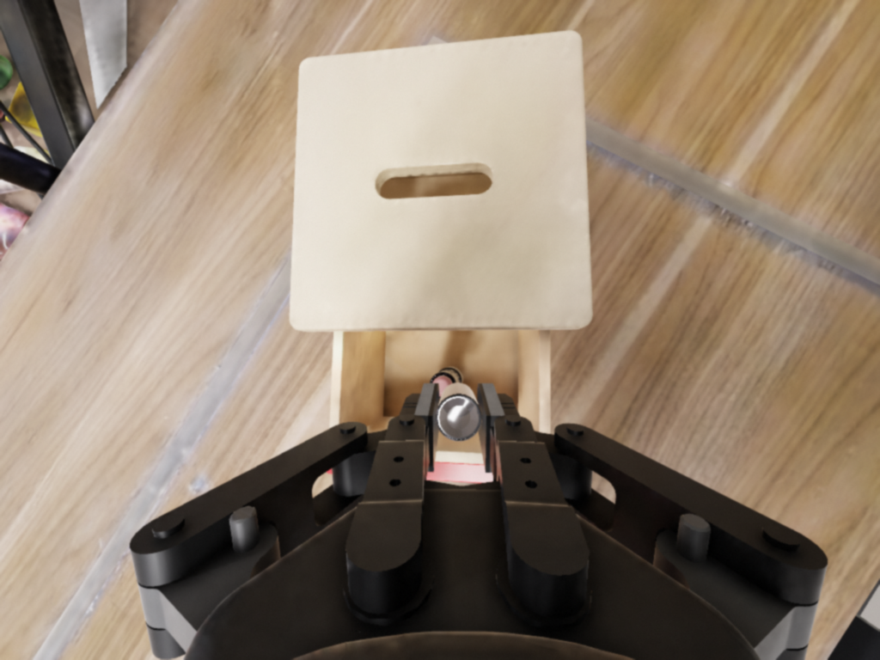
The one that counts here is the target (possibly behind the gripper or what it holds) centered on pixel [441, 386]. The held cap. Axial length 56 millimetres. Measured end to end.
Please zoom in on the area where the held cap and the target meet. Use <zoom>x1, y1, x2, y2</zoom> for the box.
<zoom>400, 360, 500, 460</zoom>
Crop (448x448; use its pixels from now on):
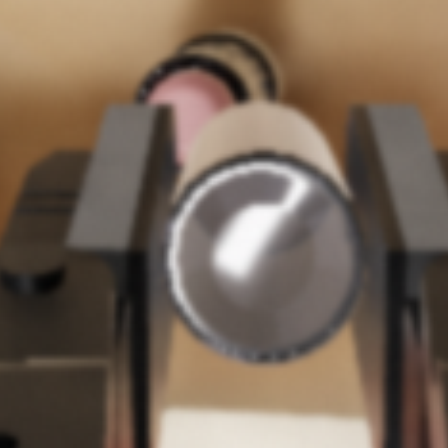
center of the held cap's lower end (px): (259,178)
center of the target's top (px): (186,120)
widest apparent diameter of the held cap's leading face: 154 px
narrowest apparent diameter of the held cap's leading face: 150 px
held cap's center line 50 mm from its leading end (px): (263,247)
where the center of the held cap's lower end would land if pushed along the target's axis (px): (261,175)

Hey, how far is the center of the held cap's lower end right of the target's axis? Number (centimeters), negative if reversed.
0.9

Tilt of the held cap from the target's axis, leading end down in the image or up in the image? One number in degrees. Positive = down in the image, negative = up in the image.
0

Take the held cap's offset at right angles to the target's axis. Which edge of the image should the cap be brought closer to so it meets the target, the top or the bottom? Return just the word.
top

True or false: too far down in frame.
True
